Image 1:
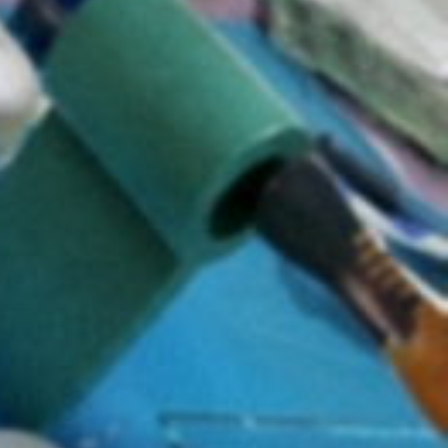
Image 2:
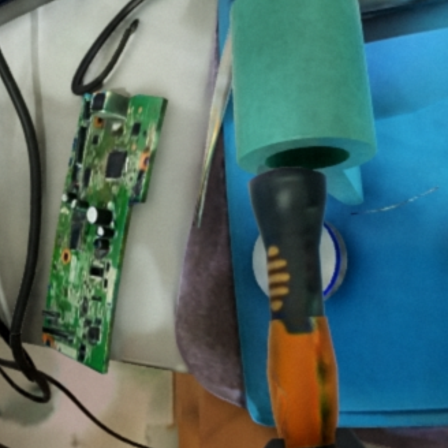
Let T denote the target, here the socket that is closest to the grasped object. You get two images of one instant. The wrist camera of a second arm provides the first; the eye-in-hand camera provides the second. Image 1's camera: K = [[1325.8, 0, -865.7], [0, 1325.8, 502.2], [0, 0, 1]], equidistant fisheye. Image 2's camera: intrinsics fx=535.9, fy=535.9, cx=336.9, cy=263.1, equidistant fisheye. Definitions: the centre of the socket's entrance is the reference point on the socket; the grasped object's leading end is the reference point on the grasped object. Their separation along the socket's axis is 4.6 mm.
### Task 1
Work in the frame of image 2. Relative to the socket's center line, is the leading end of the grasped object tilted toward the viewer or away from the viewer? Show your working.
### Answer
If it were straight, the grasped object would be seen about 76° from end-on
It's seen about 71° from end-on
Its rear end leans 76 - 71 = 5° toward the viewer, so its leading end points away from the viewer
Final answer: away
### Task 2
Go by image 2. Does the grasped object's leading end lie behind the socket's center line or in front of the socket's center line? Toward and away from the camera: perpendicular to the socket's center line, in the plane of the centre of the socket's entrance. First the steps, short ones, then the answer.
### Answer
Image 2: leading end at (287, 174), socket at (307, 159)
Image 1: leading end at (278, 188), socket at (248, 198)
Let g be the gap along the axis, d the offset away from image 2's camera, and s the offset to the right in image 2
s ≈ -5.0 mm
In image 2 it looks 2.9 mm out along the axis: 0.96 g + 0.27 d + 0.01 s = 2.9
In image 1 it looks -5.5 mm across the axis (down is positive): 1.0 d = -5.5
Solving: g = 4.6 mm, d = -5.5 mm
Final answer: in front
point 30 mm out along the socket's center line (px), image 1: (350, 329)
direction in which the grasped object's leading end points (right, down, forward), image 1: [-0.23, -0.75, 0.62]
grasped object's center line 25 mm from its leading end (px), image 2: (295, 281)
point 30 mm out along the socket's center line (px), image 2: (318, 282)
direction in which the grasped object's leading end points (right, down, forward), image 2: [-0.09, -0.98, 0.16]
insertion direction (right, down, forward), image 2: [-0.10, -0.99, 0.08]
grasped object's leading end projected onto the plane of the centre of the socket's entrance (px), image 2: (285, 155)
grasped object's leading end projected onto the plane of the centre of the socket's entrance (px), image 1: (262, 169)
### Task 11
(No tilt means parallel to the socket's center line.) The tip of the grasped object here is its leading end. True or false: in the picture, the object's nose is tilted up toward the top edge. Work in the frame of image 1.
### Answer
False
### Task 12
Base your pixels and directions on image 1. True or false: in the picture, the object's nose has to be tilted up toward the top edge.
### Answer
True
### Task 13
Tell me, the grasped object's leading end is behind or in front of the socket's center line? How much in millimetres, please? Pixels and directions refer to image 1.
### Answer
5.0 mm in front
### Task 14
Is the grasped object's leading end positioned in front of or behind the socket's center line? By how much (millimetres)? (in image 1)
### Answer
5.0 mm in front
